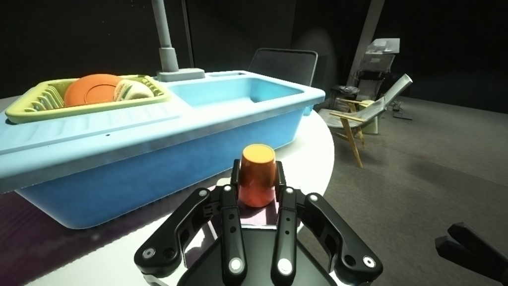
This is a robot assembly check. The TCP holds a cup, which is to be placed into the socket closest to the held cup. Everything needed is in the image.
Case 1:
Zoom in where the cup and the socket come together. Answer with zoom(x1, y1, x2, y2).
zoom(200, 140, 300, 240)
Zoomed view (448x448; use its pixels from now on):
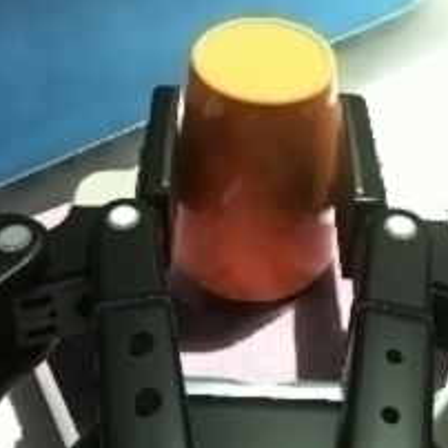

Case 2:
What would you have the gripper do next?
Move the cup 3.8 mm to the left. Then guide it straight in.
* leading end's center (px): (251, 232)
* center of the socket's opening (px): (235, 240)
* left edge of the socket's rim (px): (146, 235)
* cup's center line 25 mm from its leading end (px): (256, 156)
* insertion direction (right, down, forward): [-0.03, 0.86, 0.51]
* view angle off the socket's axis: 42.8°
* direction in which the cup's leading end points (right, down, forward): [-0.04, 0.85, 0.53]
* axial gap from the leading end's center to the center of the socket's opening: 3.1 mm
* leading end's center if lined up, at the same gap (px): (235, 231)
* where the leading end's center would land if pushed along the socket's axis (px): (250, 241)
